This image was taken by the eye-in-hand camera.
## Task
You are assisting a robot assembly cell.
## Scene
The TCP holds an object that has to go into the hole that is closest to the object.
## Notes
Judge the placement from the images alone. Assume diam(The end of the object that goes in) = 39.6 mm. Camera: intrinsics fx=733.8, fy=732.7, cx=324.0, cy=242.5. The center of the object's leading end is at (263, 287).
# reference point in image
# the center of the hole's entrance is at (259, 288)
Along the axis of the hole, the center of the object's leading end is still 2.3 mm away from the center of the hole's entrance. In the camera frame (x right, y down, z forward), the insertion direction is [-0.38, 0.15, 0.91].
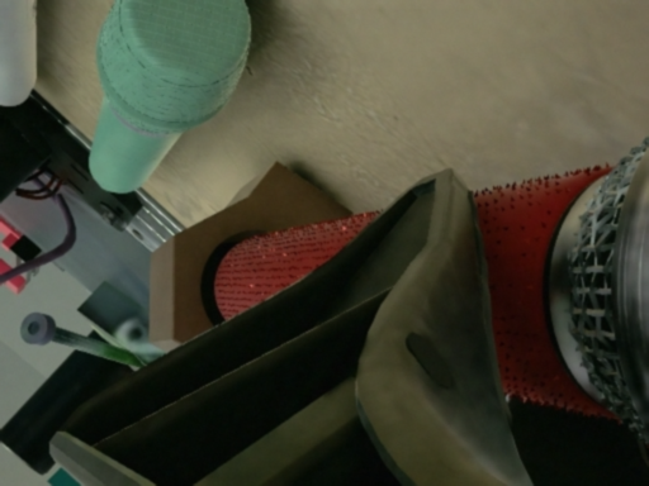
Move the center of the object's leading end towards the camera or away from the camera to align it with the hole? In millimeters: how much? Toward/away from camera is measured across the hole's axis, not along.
towards, 1 mm
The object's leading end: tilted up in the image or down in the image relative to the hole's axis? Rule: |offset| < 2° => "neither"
up
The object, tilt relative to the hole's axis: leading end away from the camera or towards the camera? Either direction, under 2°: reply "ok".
ok
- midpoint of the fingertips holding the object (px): (545, 258)
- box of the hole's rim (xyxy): [200, 229, 314, 348]
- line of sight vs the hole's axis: 18°
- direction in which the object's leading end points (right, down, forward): [-0.38, 0.05, 0.92]
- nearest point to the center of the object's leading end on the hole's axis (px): (261, 287)
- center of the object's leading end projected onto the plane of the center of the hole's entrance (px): (261, 287)
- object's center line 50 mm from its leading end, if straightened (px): (311, 272)
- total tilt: 5°
